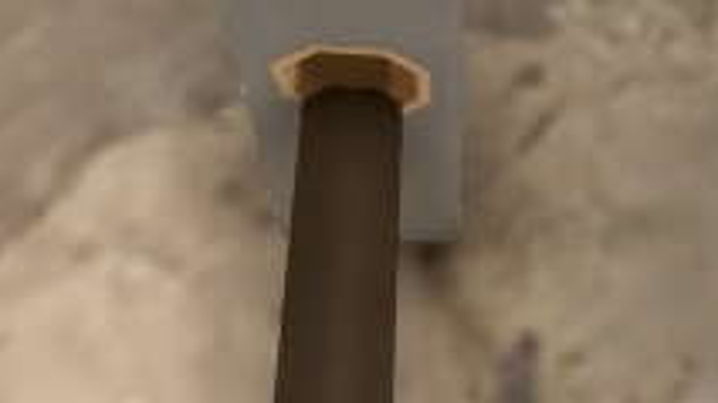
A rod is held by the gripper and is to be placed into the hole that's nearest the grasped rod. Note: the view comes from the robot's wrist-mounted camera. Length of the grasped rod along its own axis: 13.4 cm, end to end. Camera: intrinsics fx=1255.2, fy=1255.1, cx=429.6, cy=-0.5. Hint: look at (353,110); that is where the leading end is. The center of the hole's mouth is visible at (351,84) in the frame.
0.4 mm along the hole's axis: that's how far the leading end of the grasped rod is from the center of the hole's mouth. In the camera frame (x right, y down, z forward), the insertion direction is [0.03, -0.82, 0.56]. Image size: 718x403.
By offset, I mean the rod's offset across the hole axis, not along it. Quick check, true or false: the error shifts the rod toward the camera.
False
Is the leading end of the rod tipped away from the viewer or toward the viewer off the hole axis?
away
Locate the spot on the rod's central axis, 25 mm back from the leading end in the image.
(339,320)
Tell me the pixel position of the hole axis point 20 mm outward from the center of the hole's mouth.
(339,257)
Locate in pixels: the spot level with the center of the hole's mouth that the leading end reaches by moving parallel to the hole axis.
(353,106)
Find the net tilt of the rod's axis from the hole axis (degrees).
4°
